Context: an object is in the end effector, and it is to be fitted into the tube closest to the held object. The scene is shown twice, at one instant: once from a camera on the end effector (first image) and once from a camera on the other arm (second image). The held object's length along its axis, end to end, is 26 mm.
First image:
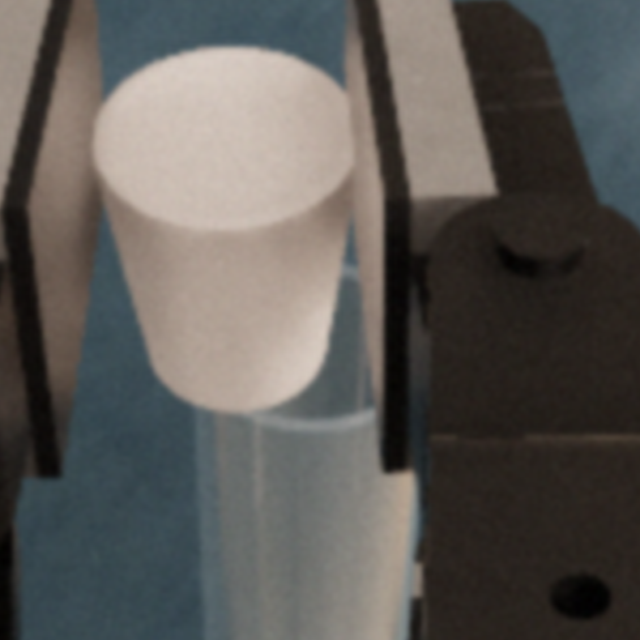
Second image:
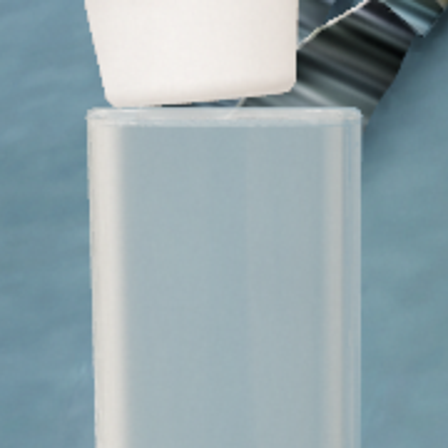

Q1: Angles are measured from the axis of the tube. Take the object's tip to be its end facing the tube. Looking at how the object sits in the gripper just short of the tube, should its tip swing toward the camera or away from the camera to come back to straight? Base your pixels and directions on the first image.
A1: Its tip should swing 5° toward the camera.
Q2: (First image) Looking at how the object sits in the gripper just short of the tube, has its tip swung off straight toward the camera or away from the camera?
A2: Its tip has swung 5° away from the camera.
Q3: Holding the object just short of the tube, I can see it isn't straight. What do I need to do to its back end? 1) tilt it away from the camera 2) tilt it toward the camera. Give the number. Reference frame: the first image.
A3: 1
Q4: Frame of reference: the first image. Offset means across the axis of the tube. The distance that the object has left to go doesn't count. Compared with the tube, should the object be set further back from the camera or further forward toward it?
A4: Further back
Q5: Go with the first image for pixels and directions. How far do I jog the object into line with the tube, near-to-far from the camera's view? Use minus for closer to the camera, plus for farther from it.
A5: +2 mm
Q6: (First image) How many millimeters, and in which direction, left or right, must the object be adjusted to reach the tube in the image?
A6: 6 mm, right
